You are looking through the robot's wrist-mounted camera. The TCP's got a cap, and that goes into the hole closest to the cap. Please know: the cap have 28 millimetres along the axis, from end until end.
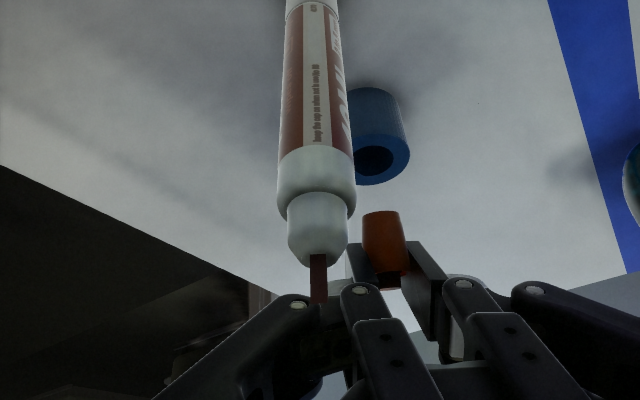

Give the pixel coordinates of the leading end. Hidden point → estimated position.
[380, 216]

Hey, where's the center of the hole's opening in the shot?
[370, 161]

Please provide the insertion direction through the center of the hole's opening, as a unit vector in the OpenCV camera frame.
[-0.06, -0.80, 0.59]

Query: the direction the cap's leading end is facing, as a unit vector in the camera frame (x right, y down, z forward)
[-0.07, -0.94, 0.32]

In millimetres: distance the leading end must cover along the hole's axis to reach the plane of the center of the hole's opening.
24 mm

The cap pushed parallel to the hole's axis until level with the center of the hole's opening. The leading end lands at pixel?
[372, 168]

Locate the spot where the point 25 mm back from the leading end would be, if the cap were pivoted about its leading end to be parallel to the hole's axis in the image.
[390, 274]

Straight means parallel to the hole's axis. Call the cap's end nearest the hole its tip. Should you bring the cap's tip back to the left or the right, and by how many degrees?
The left, 3°

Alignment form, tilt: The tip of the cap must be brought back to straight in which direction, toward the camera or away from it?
The tip must be brought back 18° away from the camera.

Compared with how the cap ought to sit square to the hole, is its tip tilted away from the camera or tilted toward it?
Toward it

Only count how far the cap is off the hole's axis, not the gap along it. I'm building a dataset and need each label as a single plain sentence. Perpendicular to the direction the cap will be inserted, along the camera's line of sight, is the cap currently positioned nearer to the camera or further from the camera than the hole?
It is positioned further from the camera.

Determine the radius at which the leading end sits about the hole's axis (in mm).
5 mm
